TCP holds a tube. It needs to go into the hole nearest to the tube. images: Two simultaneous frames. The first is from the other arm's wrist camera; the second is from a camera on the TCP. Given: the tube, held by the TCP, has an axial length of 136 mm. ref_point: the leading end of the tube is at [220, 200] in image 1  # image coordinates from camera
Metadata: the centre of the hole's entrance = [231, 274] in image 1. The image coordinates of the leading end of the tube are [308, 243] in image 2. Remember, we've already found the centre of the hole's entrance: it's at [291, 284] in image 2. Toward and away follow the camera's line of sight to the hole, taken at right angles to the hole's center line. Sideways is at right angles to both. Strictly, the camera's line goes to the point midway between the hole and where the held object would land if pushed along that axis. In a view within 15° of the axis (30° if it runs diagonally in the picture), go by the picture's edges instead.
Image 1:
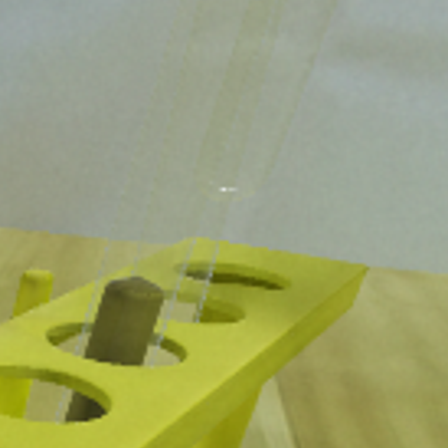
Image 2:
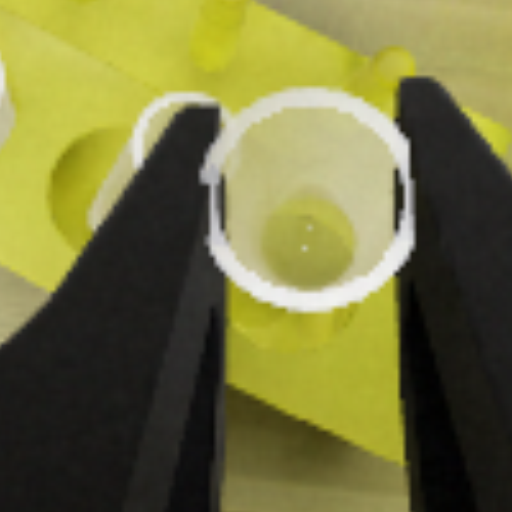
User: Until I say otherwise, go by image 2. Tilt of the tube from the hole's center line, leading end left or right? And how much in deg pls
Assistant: 6° right
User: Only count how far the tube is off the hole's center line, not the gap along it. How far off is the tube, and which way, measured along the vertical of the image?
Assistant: 6.2 mm toward the top
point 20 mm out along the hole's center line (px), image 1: [262, 180]
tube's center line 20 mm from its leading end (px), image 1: [256, 101]
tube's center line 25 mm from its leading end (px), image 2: [308, 239]
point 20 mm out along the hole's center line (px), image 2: [305, 283]
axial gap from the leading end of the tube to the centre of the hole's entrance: 1.52 cm
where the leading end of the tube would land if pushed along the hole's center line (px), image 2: [297, 246]
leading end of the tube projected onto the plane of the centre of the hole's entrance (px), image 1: [198, 270]
